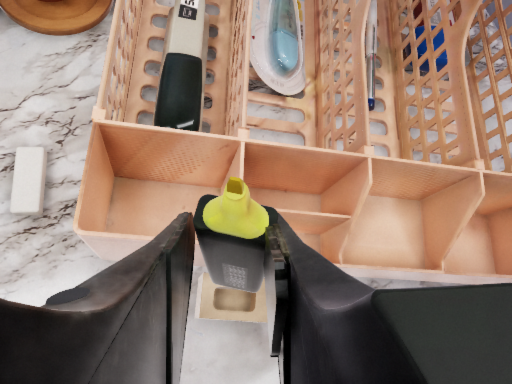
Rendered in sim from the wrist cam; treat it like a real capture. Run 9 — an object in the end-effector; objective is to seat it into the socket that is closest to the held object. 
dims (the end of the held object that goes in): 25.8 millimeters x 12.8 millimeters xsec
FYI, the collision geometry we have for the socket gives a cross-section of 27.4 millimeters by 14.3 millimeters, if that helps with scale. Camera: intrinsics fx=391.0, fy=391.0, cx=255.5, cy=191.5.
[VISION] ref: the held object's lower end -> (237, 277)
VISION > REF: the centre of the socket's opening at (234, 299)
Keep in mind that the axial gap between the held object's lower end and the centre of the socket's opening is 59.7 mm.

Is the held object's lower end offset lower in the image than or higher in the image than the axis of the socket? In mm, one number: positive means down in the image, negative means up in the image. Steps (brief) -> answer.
Leading end at (237, 277), socket at (234, 299)
Gap along the axis ≈ 59.7 mm
Pushed straight in, it lands at (220, 286)
Its miss has a component of 12.0 px up in the image
Scale that way ≈ 1.61 px/mm
Offset = 12.0 / 1.61 = 7.5 mm
Final answer: -7.5
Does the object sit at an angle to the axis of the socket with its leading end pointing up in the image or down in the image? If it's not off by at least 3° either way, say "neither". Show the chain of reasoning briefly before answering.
Leading end at (237, 277)
50 mm back along its center line: (236, 242)
If it were straight, that would be at (261, 264)
The difference has a component of 21.8 px up in the image
At about 2.6 px/mm, that's 21.8 / 2.6 = 8.4 mm
Its rear end leans asin(8.4 / 50) = 10° that way, so its leading end points down in the image
Final answer: Down
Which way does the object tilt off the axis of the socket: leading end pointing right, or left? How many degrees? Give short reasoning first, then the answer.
Leading end at (237, 277)
50 mm back along its center line: (236, 242)
If it were straight, that would be at (261, 264)
The difference has a component of 24.0 px left
At about 2.55 px/mm, that's 24.0 / 2.55 = 9.4 mm
Its rear end leans asin(9.4 / 50) = 11° that way, so its leading end points right
Final answer: Right, 11°
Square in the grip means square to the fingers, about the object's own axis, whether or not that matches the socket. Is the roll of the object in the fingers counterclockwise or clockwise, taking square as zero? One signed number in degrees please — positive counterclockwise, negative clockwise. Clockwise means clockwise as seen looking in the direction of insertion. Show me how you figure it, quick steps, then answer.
Across its leading end, its midline runs from (213, 272) to (260, 282)
Square in the fingers, that would run from (212, 277) to (261, 277)
So it's rolled about 13° clockwise
Final answer: -13
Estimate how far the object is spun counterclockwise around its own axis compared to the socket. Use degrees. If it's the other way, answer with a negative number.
-10
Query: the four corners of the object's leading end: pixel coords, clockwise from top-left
(216, 261), (263, 271), (258, 294), (210, 284)
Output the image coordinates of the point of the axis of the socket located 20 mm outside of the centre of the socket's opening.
(240, 297)
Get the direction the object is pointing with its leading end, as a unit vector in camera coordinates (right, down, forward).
[-0.04, 0.47, 0.88]
